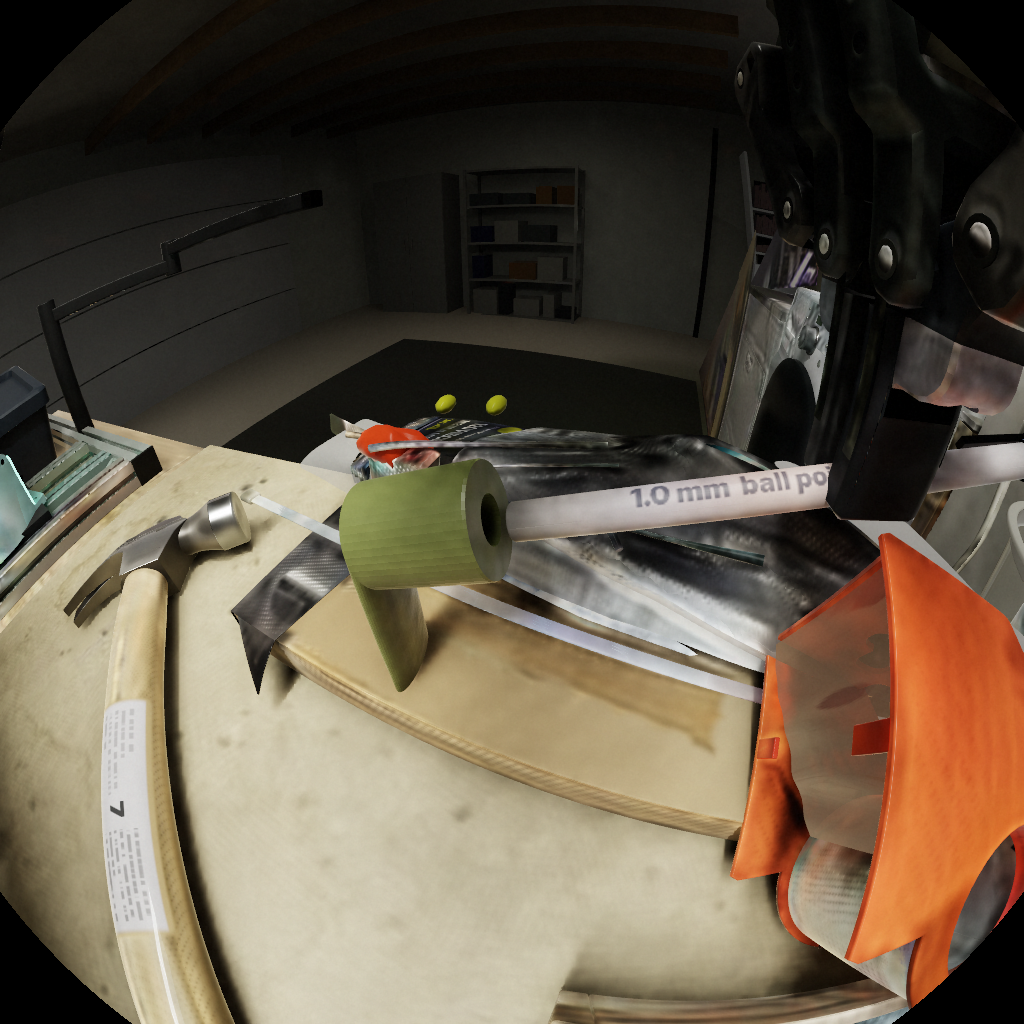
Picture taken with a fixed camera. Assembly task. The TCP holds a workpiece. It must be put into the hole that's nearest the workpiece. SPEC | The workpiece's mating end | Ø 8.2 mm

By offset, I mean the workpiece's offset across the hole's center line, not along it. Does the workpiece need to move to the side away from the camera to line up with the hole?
No
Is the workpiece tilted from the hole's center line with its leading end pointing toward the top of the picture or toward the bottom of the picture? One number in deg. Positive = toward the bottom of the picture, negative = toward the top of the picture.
-1
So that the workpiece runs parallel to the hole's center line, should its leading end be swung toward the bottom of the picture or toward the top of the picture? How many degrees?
1 deg down
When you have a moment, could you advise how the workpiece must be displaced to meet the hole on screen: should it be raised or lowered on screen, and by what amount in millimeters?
Raised, 0.9 mm
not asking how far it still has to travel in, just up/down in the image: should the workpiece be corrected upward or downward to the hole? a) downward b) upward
b
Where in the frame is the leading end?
[512, 522]
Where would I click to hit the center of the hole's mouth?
[491, 519]
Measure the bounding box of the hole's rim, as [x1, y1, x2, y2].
[480, 493, 501, 546]
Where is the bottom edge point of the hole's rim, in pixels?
[495, 546]
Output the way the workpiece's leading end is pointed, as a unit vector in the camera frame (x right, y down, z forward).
[-0.94, 0.11, 0.32]
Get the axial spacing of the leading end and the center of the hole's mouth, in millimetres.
1.0
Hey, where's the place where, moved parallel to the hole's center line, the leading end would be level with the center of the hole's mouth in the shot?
[507, 522]
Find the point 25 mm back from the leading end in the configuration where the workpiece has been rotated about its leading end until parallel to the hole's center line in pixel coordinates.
[637, 506]
